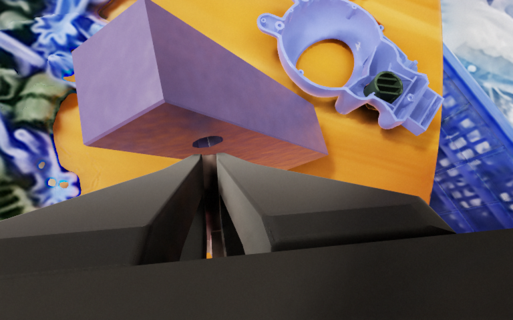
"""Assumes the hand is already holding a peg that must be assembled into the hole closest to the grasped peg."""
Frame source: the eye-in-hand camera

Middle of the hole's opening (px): (207, 142)
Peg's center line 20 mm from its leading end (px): (213, 217)

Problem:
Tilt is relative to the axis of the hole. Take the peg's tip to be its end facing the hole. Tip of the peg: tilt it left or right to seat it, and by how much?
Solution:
Left by 9°

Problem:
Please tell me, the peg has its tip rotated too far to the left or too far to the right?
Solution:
Too far to the right.
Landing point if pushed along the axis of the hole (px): (206, 142)

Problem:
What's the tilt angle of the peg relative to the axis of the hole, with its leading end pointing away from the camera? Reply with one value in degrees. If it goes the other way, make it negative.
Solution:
-18

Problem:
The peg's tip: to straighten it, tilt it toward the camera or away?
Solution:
Away, by 18°.
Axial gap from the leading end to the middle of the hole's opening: 4.2 mm
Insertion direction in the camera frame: [-0.24, -0.94, 0.24]
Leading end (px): (209, 154)
